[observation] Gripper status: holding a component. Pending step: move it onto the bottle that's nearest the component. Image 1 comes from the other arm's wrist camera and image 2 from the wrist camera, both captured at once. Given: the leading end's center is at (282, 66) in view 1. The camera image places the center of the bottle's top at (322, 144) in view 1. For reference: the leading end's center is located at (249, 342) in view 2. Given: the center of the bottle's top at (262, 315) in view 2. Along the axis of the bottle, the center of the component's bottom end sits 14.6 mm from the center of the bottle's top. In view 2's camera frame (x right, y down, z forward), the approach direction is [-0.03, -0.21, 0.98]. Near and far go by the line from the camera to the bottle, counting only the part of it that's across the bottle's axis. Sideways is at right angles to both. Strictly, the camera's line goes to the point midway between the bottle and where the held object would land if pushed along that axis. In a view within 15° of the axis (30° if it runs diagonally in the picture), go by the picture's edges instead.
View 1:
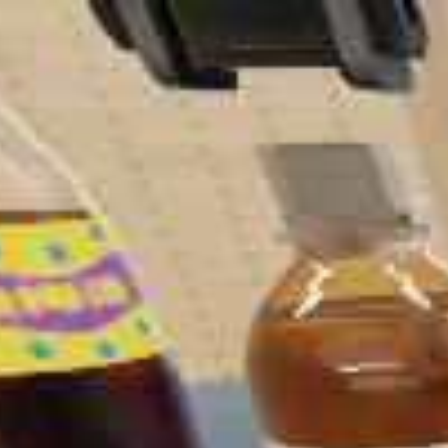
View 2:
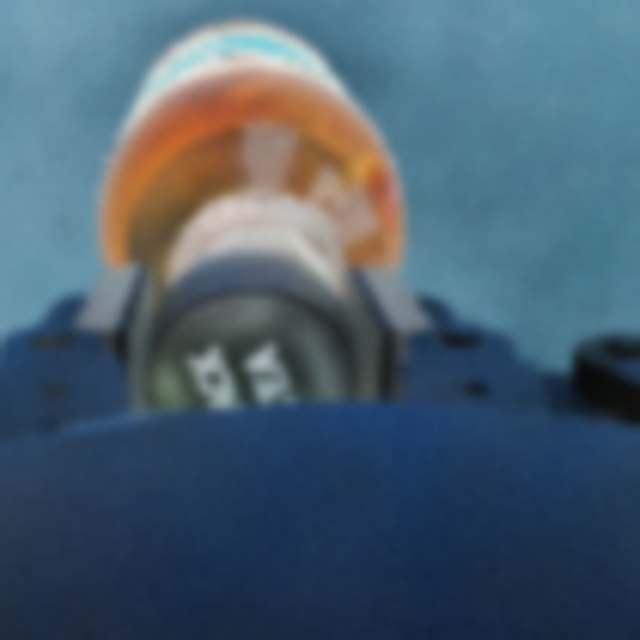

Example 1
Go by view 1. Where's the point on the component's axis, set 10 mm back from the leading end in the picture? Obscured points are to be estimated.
(259, 9)
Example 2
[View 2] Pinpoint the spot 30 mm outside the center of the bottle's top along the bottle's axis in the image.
(270, 390)
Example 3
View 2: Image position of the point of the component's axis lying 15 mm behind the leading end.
(250, 386)
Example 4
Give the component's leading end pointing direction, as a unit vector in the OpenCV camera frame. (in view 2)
[-0.01, -0.24, 0.97]
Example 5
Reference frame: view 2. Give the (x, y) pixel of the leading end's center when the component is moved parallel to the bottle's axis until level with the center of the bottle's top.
(247, 309)
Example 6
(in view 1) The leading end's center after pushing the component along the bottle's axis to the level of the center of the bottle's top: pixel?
(312, 143)
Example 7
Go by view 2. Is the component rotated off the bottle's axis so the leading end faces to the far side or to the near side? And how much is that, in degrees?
Near side, 2 deg
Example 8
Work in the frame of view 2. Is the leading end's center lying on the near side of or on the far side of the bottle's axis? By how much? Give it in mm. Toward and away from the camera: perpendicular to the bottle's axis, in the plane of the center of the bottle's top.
Near side, 1 mm
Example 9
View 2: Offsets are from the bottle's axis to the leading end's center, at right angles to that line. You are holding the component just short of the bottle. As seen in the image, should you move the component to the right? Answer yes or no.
Yes
